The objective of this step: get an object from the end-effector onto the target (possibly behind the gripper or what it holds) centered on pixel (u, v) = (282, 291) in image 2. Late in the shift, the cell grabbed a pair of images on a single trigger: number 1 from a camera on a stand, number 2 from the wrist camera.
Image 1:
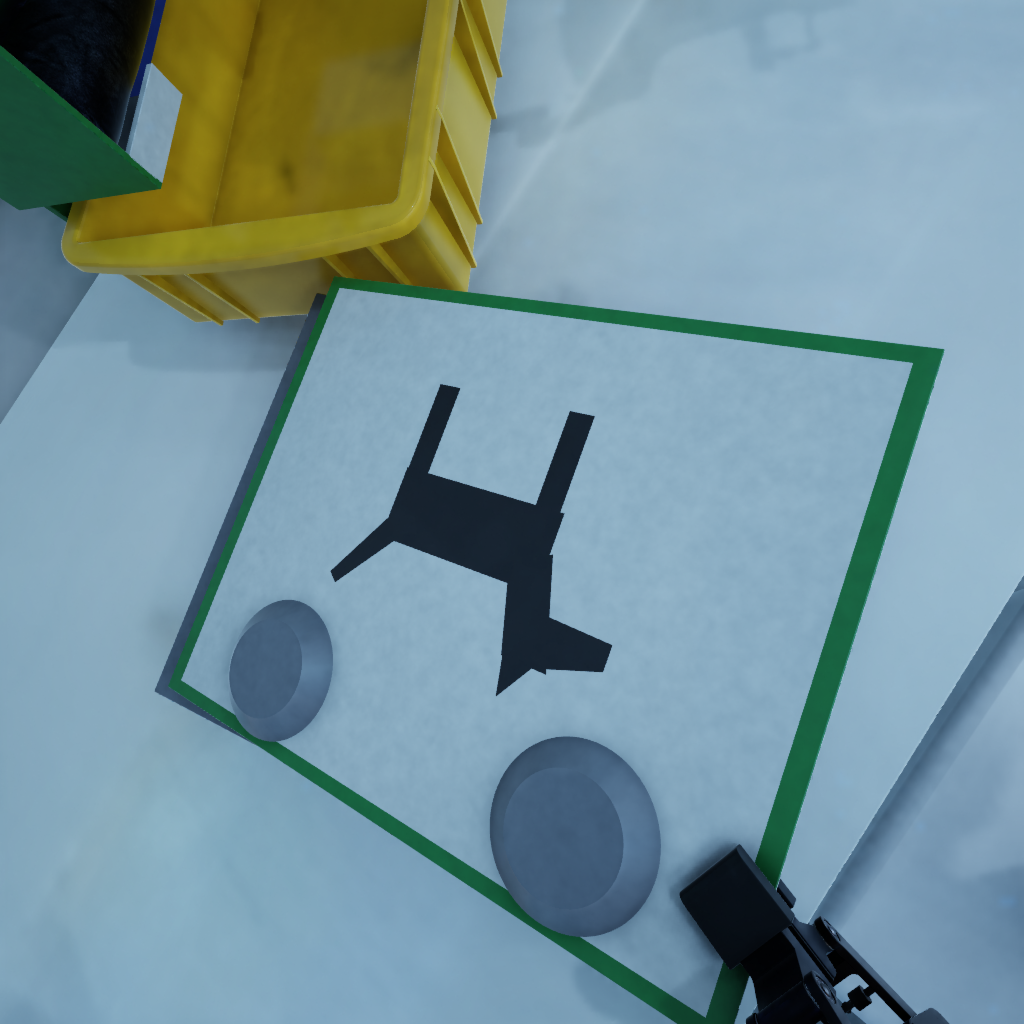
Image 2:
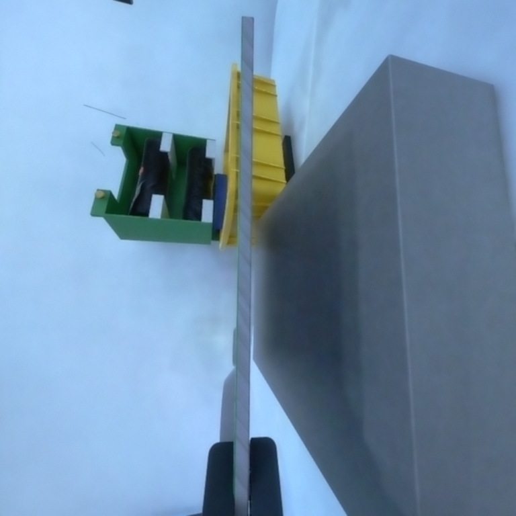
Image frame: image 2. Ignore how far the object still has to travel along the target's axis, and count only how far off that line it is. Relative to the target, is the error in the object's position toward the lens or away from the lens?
Toward the lens
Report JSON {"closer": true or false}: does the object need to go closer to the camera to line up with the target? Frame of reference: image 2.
{"closer": false}
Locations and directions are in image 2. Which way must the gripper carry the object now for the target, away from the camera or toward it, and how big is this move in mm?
Away from the camera, 14 mm.
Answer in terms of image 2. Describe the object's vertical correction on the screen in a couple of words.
Move it down
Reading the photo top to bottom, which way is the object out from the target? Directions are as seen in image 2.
Toward the top
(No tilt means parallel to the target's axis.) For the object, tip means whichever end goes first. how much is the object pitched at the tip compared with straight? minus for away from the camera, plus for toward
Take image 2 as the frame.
+8.8°
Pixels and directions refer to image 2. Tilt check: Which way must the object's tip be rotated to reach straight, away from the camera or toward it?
The tip must be rotated 8.8° away from the camera.
